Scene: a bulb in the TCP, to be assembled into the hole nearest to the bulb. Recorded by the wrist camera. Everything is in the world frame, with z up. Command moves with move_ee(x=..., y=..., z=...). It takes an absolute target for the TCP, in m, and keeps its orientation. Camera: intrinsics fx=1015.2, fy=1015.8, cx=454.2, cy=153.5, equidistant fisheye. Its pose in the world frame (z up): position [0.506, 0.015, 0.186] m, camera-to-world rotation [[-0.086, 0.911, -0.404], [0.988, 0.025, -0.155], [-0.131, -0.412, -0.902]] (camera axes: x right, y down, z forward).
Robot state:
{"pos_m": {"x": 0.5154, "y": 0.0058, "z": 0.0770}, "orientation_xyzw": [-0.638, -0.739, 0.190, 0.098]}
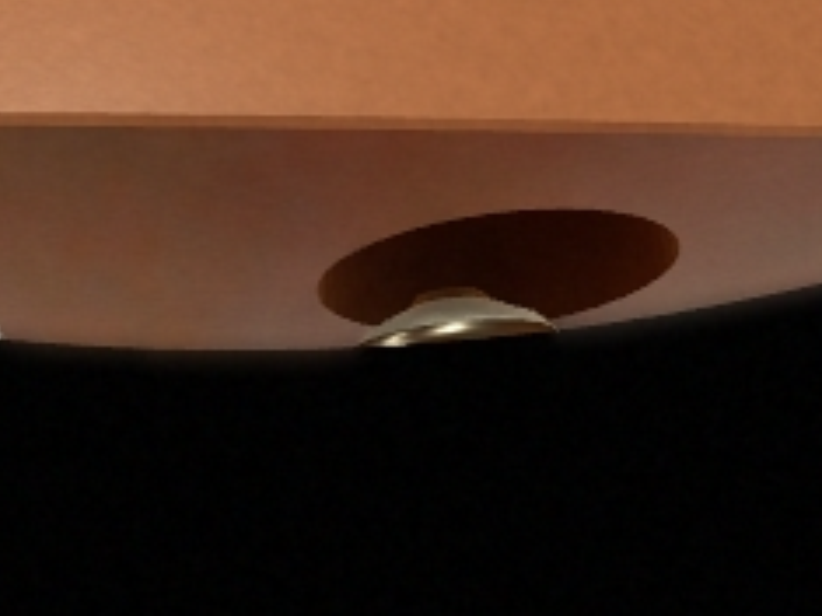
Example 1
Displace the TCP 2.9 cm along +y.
move_ee(x=0.5154, y=0.0348, z=0.0770)
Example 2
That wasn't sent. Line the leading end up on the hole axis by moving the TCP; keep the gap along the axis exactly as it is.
move_ee(x=0.5144, y=0.0111, z=0.0781)
